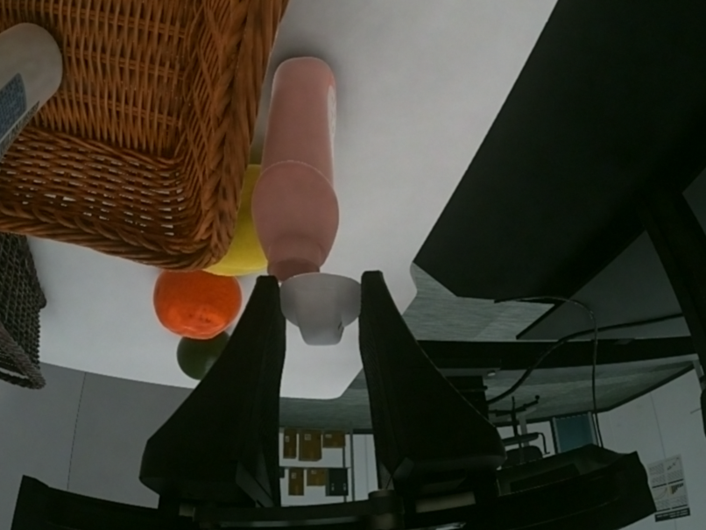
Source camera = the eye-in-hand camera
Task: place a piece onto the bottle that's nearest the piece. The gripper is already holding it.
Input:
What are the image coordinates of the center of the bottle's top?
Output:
[293, 272]
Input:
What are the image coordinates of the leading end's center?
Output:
[321, 288]
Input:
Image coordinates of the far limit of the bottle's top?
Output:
[293, 285]
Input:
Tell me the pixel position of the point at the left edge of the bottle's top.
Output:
[266, 271]
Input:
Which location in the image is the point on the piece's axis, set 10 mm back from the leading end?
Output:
[321, 316]
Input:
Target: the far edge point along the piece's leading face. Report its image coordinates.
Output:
[319, 302]
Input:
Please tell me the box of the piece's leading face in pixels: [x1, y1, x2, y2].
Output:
[279, 271, 362, 302]
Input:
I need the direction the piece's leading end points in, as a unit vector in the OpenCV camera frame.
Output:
[-0.02, -0.88, 0.47]
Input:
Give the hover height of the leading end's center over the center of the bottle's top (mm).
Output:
8.1 mm
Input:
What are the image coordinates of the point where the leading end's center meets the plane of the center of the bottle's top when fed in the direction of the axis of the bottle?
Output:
[321, 268]
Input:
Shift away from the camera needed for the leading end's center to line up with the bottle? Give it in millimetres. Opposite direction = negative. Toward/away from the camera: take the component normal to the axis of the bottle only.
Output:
3.1
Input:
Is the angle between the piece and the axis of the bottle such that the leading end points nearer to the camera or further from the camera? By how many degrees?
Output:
nearer, 8°
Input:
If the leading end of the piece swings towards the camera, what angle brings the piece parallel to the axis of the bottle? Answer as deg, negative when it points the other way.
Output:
-8
